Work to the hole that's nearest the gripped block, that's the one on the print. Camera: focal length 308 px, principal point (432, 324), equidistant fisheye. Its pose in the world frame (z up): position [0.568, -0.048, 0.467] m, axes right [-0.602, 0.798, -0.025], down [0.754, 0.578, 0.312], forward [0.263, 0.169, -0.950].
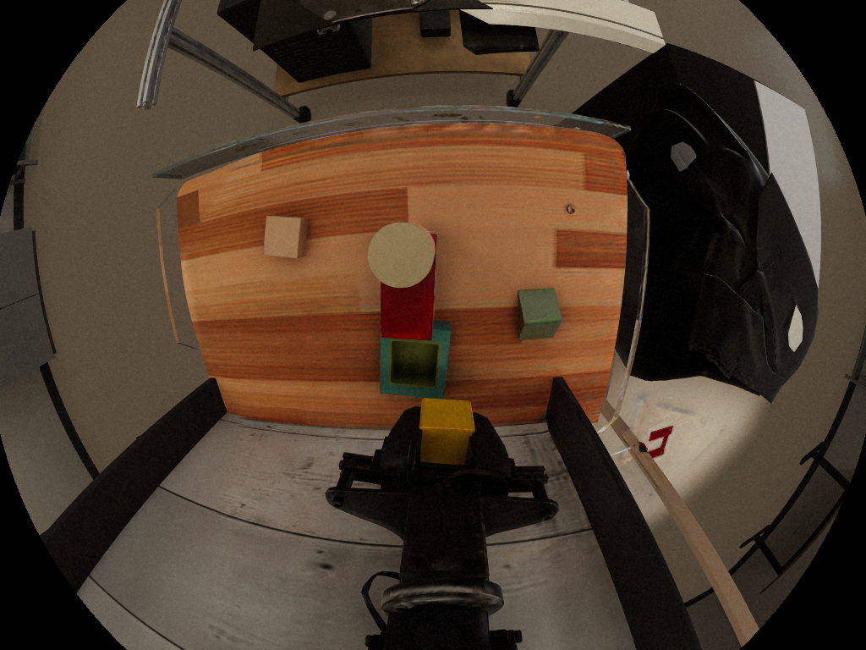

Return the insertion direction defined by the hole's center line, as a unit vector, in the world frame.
[0.00, 0.00, -1.00]
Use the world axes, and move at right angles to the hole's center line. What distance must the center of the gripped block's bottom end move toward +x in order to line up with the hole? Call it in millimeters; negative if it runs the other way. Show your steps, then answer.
Move to the right ≈ -23.0 mm, along [-0.54, 0.84, 0.00]
Move away from the viewer ≈ -13.7 mm, along [0.84, 0.54, 0.00]
x: -23.0 × -0.54 + -13.7 × 0.84 = 0.9 mm
=> 0.9
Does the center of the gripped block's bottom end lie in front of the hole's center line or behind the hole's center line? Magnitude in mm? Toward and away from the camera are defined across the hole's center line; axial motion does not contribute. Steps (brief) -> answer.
Leading end at (444, 418), hole at (413, 364)
Gap along the axis ≈ 45.2 mm
Pushed straight in, it lands at (444, 383)
Its miss has a component of 16.6 px away from the viewer
Scale that way ≈ 1.21 px/mm
Offset = 16.6 / 1.21 = 13.7 mm
=> Behind, 13.7 mm
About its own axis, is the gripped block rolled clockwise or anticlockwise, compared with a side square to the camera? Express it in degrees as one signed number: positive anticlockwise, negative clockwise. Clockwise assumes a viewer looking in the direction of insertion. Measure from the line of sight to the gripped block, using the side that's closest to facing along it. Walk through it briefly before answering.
Across its leading end, its midline runs from (420, 417) to (468, 419)
Square to the camera, that would run from (420, 419) to (468, 417)
So it's rolled about 6° clockwise
=> -6
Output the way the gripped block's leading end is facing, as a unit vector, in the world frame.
[-0.01, -0.01, -1.00]
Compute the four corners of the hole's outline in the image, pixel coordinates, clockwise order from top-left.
(391, 340), (438, 344), (435, 386), (390, 382)
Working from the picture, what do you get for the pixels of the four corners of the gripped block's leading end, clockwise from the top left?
(421, 397), (471, 399), (465, 438), (419, 435)
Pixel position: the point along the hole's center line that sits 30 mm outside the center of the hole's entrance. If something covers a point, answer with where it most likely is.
(410, 384)
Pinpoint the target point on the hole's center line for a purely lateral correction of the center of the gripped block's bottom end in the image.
(407, 397)
